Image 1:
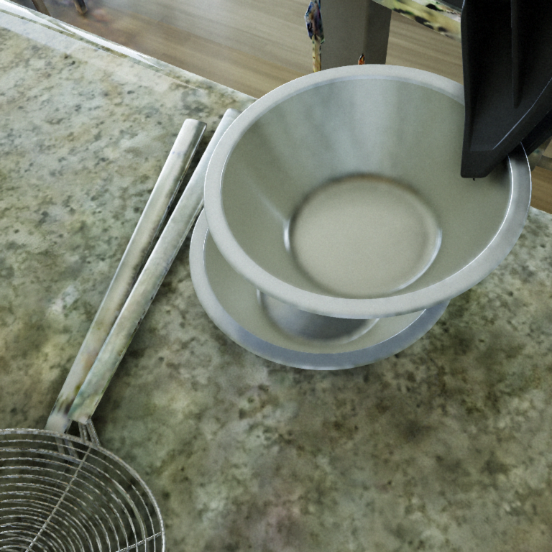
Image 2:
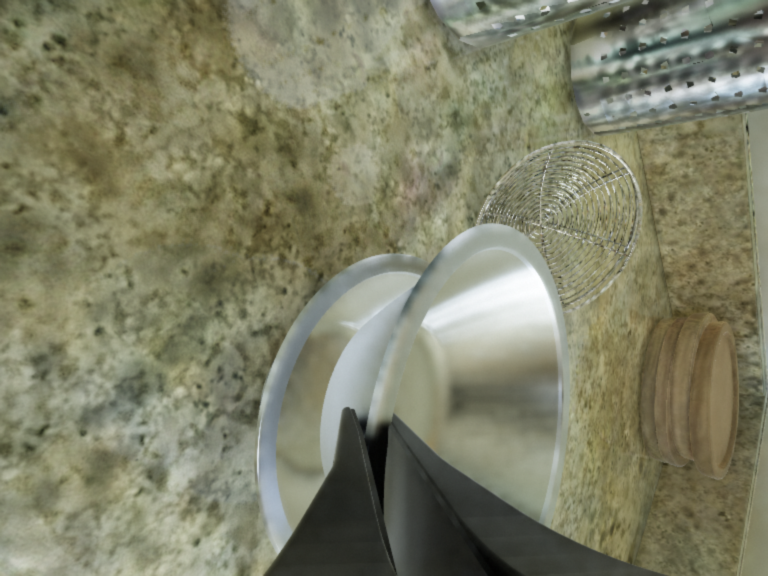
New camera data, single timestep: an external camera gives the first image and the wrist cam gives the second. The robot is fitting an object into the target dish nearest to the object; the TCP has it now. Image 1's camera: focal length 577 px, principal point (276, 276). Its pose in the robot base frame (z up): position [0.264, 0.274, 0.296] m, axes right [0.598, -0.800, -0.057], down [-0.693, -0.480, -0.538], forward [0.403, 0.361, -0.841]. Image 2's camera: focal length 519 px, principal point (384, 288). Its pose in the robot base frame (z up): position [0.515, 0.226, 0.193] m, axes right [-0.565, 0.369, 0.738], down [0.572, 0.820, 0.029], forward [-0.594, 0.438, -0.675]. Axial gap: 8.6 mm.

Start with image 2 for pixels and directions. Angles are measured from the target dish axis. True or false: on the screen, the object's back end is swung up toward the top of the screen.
True
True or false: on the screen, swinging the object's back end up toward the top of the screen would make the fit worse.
True
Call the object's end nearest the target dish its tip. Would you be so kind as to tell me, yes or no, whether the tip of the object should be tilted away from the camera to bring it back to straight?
Yes
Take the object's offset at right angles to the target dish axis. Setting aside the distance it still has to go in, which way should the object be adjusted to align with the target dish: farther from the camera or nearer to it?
Farther
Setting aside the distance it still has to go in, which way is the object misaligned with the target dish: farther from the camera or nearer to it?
Nearer
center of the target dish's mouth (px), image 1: (322, 243)
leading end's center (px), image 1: (361, 235)
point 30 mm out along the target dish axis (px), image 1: (322, 206)
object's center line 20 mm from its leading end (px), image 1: (361, 211)
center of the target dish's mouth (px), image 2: (398, 418)
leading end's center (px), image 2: (385, 410)
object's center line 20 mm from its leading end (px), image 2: (428, 420)
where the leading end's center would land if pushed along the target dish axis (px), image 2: (369, 406)
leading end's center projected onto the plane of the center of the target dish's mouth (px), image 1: (360, 245)
